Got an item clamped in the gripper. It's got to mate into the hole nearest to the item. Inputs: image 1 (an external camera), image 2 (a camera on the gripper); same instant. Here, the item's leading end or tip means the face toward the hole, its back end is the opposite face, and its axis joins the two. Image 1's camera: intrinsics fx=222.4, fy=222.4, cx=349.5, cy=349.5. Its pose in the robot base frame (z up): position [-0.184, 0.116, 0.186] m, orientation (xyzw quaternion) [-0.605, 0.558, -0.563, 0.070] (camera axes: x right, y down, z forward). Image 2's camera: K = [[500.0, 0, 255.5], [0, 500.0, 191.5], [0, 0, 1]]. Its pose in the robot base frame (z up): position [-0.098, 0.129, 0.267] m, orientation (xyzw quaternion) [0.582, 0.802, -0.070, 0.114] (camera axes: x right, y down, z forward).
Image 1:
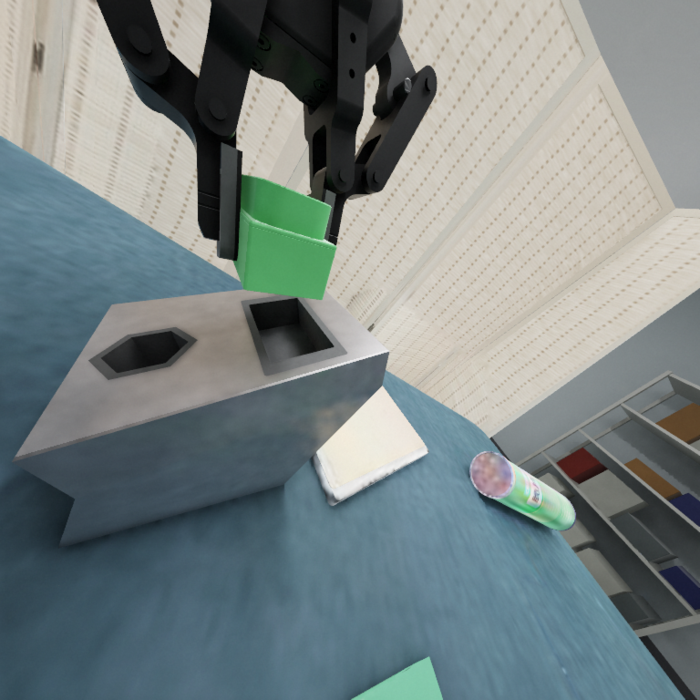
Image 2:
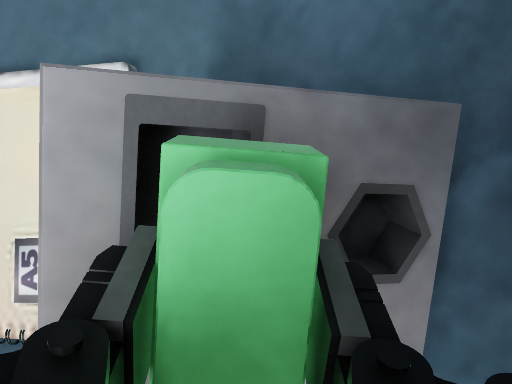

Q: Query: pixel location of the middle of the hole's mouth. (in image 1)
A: (286, 323)
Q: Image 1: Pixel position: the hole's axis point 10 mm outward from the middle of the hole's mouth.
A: (284, 308)
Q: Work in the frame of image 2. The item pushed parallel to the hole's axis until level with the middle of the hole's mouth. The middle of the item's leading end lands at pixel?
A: (207, 235)
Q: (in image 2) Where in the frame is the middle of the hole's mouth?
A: (190, 235)
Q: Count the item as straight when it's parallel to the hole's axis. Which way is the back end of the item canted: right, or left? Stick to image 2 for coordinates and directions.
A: It's canted left.
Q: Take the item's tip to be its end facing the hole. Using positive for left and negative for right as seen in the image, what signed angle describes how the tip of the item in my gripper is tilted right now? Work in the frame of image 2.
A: -16°
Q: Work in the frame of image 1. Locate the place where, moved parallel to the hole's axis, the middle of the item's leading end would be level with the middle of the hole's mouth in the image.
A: (277, 325)
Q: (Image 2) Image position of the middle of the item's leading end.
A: (234, 270)
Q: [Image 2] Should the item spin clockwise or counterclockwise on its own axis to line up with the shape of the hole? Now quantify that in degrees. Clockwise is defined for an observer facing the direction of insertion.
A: 0°
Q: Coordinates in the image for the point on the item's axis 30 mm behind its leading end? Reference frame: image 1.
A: (279, 201)
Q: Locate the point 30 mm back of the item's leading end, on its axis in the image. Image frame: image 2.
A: (232, 324)
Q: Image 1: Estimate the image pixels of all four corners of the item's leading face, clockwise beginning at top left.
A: (227, 246), (284, 259), (323, 300), (243, 290)
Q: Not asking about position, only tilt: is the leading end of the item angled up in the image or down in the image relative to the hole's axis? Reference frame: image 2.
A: down
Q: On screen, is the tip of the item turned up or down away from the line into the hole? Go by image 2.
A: down
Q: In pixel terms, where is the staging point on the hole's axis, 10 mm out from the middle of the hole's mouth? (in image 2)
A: (196, 245)
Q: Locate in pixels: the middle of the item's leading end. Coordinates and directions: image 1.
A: (269, 270)
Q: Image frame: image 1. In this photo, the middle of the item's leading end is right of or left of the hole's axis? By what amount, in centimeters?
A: left, 0.51 cm
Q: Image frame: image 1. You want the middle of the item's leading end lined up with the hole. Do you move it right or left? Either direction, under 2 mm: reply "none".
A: right
